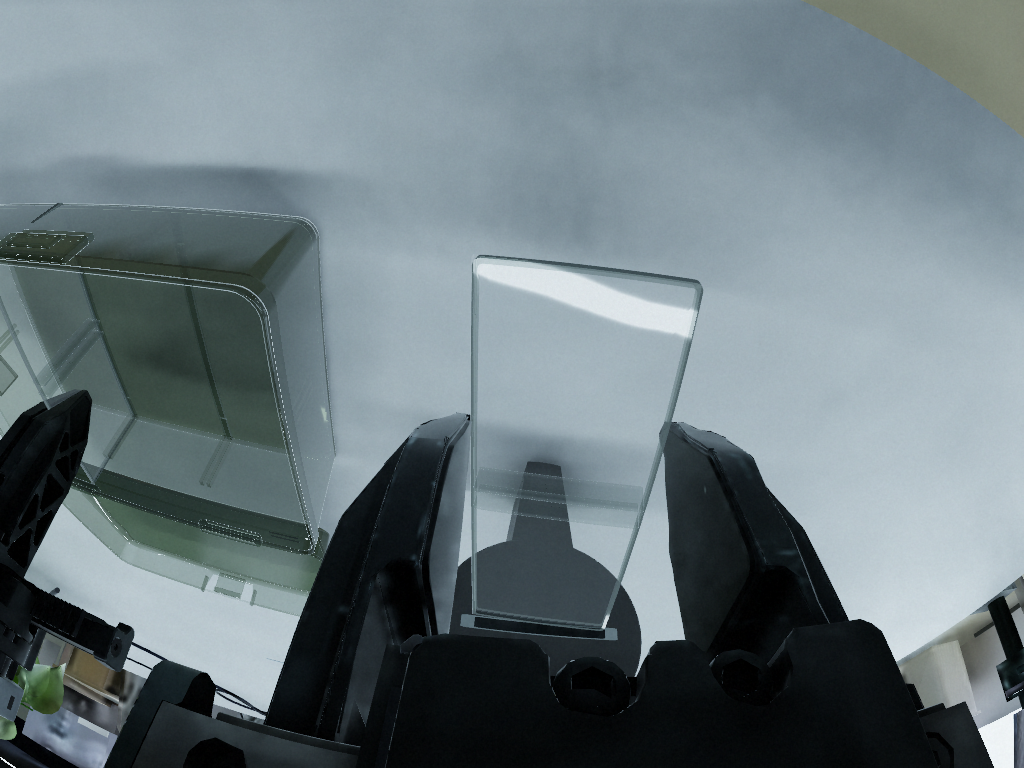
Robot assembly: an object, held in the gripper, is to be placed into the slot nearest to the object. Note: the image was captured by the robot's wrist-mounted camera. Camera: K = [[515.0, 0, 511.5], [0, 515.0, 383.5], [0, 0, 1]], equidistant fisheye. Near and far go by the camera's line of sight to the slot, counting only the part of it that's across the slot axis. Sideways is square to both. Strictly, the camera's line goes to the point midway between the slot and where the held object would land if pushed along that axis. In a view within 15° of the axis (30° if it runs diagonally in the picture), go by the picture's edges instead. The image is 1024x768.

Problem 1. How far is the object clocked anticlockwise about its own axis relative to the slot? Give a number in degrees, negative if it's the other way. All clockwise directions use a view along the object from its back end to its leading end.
-7
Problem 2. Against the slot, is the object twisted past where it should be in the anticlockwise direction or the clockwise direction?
clockwise
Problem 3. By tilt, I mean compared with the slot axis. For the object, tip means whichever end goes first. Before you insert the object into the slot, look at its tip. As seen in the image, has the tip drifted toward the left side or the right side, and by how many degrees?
The right side, 11 degrees
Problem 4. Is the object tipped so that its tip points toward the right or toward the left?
Its tip points toward the right.
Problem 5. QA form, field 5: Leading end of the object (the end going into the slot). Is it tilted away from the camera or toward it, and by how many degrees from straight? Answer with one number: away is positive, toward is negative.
-4°
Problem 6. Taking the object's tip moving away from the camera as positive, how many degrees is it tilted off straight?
-4°
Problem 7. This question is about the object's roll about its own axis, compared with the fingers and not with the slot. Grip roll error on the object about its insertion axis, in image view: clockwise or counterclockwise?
clockwise
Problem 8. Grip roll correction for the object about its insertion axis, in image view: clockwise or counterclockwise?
counterclockwise
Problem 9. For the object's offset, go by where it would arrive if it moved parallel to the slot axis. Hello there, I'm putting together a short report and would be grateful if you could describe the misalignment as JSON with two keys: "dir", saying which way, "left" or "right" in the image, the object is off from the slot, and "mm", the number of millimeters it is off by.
{"dir": "left", "mm": 2.0}
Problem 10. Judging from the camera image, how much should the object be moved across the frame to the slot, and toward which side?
2.0 mm toward the right
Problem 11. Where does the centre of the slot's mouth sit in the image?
(541, 629)
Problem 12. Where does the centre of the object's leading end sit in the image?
(538, 621)
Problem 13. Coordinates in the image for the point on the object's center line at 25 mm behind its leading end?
(546, 574)
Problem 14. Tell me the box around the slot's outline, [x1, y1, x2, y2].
[473, 616, 605, 638]
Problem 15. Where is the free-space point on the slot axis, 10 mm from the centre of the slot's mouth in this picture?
(548, 617)
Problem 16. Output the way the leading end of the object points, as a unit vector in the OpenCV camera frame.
[-0.05, 0.84, 0.54]
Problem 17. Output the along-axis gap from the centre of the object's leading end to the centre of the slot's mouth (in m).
0.0051 m
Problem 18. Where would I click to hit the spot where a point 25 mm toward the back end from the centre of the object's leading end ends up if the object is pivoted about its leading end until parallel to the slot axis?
(558, 588)
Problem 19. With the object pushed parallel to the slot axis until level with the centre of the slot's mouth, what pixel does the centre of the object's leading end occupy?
(534, 627)
